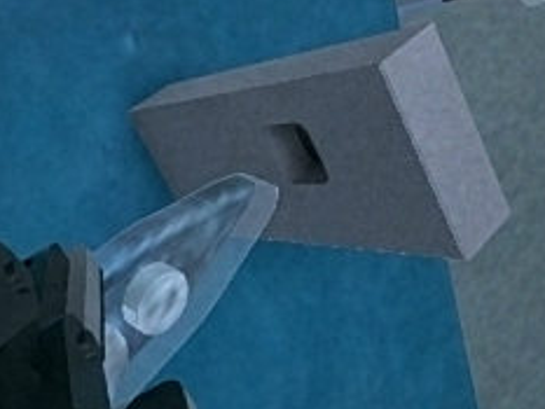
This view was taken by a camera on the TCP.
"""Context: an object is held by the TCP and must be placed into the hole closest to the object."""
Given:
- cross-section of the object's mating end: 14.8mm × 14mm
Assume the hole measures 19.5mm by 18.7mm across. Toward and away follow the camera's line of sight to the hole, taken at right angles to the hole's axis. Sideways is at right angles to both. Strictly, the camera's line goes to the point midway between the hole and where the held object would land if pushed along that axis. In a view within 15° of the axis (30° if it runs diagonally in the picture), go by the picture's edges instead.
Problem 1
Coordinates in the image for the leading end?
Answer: (262, 182)
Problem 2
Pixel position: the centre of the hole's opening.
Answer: (294, 154)
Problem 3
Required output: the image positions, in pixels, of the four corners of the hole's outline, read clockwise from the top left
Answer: (258, 126), (302, 121), (332, 184), (287, 184)
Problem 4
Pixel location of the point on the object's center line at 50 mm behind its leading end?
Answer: (130, 309)
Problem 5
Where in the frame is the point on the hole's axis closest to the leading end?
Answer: (261, 181)
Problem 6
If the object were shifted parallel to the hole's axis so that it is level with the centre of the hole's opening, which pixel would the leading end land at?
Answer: (295, 154)
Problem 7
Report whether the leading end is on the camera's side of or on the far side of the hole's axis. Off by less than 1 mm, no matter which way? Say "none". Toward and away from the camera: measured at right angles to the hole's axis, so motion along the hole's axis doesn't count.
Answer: none
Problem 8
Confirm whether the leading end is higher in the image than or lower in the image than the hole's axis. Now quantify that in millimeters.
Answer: Lower, 0.3 mm
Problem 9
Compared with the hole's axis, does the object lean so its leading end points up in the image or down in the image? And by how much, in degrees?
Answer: Up, 4°
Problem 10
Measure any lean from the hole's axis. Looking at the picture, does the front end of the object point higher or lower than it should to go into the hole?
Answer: higher
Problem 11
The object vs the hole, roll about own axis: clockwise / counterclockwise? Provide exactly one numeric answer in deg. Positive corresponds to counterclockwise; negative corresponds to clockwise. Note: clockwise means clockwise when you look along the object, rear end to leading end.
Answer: -25
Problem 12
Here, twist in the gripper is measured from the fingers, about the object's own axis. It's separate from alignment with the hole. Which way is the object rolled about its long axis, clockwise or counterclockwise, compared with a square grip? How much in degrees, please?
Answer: Clockwise, 22°
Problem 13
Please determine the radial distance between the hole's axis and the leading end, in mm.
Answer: 0.4 mm
